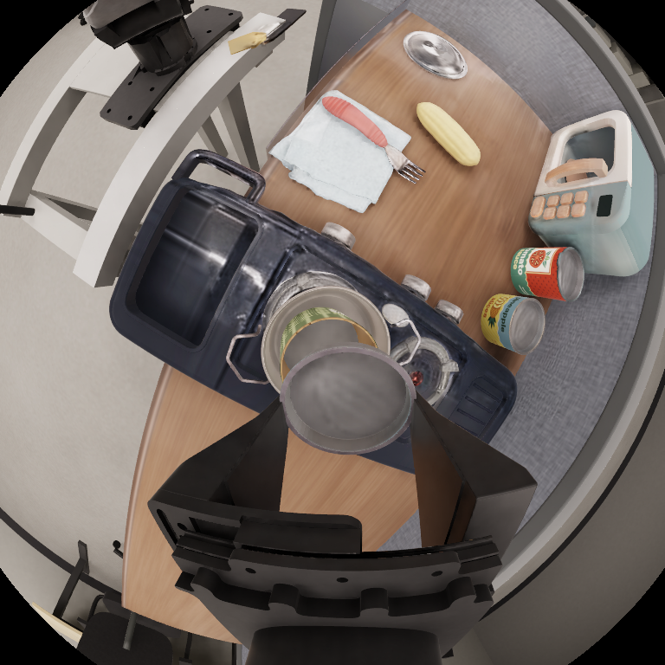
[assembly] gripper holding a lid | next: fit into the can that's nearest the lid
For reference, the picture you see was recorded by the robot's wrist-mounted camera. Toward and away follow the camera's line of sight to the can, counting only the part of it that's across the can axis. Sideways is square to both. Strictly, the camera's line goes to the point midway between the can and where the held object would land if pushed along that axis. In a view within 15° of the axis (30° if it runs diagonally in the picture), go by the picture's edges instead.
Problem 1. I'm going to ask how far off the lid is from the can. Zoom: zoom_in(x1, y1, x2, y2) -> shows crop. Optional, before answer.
zoom_in(220, 250, 470, 500)
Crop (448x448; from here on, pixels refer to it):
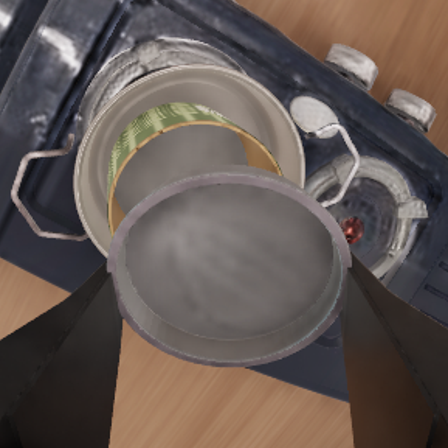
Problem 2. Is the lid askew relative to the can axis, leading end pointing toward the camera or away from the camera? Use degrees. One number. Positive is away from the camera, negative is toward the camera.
-5
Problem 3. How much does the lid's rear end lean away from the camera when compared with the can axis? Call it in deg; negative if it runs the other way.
5
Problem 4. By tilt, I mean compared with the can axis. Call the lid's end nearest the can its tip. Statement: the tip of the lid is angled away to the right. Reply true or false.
true
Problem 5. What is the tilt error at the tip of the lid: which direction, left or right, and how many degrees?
Right, 16°
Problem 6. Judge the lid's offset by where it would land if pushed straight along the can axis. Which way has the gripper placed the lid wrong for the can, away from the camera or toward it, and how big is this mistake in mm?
Away from the camera, 2 mm.
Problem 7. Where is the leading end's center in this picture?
(229, 260)
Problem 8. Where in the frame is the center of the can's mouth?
(199, 211)
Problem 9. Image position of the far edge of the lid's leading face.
(266, 331)
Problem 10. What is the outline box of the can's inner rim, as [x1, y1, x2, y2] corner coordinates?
[111, 124, 283, 288]
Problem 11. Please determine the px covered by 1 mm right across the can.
2.9
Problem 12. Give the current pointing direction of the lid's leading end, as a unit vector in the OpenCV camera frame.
[0.06, -0.39, 0.92]
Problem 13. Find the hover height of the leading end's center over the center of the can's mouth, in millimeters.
38 mm
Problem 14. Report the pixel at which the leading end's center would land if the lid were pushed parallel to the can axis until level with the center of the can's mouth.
(205, 214)
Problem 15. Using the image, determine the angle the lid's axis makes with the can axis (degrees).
17 degrees
